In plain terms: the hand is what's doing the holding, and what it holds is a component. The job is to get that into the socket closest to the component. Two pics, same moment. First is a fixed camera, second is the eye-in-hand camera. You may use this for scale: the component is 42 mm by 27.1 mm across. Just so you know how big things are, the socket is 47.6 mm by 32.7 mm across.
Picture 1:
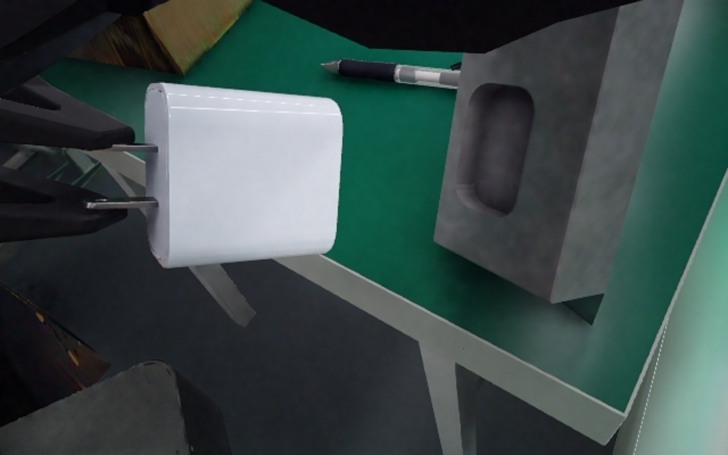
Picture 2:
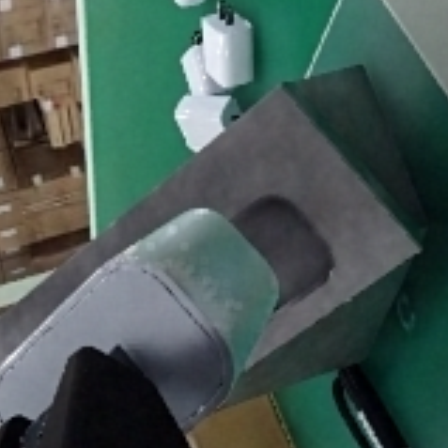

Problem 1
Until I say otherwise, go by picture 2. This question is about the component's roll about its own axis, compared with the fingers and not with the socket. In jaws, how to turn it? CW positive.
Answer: +6°
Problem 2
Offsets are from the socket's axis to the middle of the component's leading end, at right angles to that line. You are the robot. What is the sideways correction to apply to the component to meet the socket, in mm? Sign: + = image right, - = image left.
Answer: +2.3 mm
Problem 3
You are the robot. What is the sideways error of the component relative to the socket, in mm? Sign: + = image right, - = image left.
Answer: -2.3 mm
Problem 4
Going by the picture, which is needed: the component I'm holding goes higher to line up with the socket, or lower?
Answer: lower
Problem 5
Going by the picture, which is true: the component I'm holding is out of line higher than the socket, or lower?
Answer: higher
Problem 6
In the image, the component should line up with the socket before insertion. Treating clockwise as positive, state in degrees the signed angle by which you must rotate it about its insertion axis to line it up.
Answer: +5°
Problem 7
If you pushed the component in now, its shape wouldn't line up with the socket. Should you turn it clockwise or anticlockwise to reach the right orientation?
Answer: Turn it clockwise.
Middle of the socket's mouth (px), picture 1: (491, 150)
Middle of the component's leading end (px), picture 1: (317, 175)
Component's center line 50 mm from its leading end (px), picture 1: (120, 175)
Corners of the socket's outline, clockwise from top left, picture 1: (472, 80), (539, 88), (511, 224), (452, 200)
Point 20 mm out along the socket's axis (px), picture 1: (450, 149)
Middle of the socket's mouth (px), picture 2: (252, 268)
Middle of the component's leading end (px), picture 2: (179, 303)
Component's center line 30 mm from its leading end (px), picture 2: (130, 356)
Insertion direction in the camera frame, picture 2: [0.34, -0.07, 0.94]
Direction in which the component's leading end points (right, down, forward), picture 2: [0.36, -0.07, 0.93]
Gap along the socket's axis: 76.7 mm
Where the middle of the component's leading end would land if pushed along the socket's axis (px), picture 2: (245, 228)
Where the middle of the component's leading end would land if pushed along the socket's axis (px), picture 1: (510, 174)
